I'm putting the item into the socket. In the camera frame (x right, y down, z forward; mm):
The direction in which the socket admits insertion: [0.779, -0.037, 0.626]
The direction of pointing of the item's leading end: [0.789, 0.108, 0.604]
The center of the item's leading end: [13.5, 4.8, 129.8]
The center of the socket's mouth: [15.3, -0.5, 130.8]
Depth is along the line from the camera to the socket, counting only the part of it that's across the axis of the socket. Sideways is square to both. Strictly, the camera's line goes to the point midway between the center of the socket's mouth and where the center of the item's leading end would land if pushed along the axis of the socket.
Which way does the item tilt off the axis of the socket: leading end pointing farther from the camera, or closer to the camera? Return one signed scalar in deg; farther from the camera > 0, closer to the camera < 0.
-1

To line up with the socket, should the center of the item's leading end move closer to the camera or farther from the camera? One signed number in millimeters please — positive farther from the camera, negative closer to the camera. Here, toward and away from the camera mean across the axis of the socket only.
-0.6

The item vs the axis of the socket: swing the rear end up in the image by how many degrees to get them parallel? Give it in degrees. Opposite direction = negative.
-8

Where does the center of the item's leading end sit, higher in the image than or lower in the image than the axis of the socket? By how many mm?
5.2 mm lower
